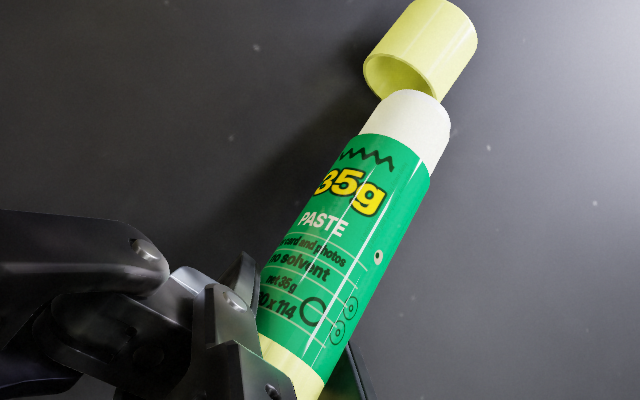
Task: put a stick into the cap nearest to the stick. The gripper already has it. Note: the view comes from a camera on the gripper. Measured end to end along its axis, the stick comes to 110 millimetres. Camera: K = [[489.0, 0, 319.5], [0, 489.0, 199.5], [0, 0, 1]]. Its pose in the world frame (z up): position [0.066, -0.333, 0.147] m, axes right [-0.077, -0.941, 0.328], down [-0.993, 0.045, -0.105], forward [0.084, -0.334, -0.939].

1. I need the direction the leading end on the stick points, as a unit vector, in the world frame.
[0.73, -0.65, -0.22]

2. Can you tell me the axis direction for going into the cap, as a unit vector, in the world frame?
[0.74, -0.67, 0.00]

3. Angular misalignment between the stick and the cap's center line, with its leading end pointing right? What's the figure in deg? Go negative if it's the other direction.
-3

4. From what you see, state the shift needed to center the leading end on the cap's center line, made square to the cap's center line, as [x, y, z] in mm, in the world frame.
[7.3, 8.1, -3.2]

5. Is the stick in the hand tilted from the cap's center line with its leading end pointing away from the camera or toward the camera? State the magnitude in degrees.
12° away

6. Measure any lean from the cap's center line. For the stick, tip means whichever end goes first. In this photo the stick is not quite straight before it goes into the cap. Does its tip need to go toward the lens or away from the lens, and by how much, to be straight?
Toward the lens, 12°

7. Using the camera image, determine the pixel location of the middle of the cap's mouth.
x=398, y=87

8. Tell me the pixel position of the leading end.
x=416, y=117

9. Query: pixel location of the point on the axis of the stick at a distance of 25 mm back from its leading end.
x=386, y=167

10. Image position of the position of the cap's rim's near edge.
x=411, y=67

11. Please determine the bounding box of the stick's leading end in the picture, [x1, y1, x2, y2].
[384, 88, 451, 144]

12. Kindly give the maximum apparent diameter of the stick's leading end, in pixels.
72

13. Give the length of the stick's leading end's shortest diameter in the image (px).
50

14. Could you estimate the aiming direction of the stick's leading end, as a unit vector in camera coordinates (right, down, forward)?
[0.48, -0.73, 0.48]

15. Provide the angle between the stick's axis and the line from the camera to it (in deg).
47

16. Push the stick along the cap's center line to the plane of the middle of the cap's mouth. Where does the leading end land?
x=425, y=105
